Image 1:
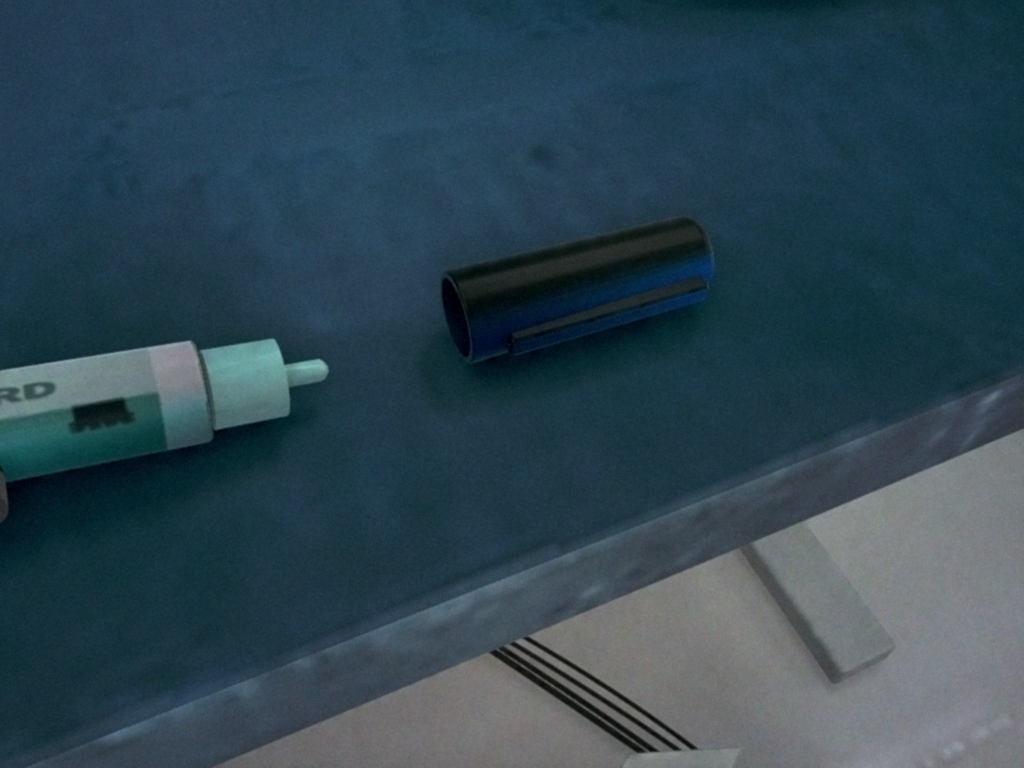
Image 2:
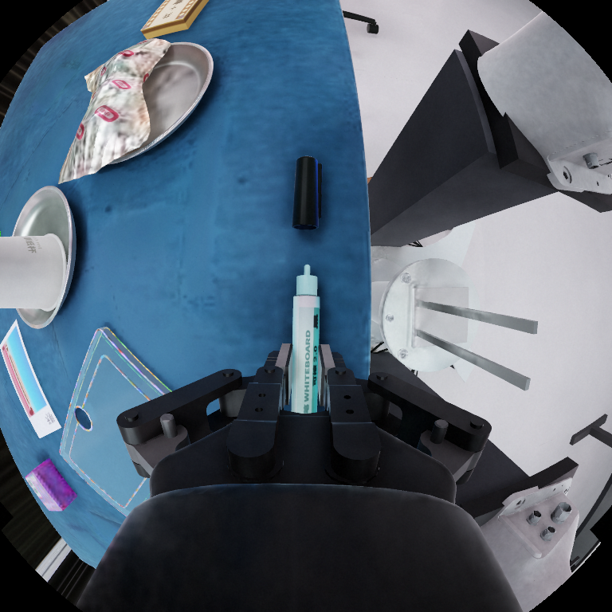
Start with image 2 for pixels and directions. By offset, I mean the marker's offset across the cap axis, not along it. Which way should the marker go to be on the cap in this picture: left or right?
left
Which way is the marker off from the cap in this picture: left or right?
right
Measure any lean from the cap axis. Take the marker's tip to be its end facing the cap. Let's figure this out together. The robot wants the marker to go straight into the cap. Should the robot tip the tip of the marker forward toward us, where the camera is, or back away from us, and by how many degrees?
Forward toward us, 9 degrees.
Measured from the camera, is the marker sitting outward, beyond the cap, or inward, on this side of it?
Outward
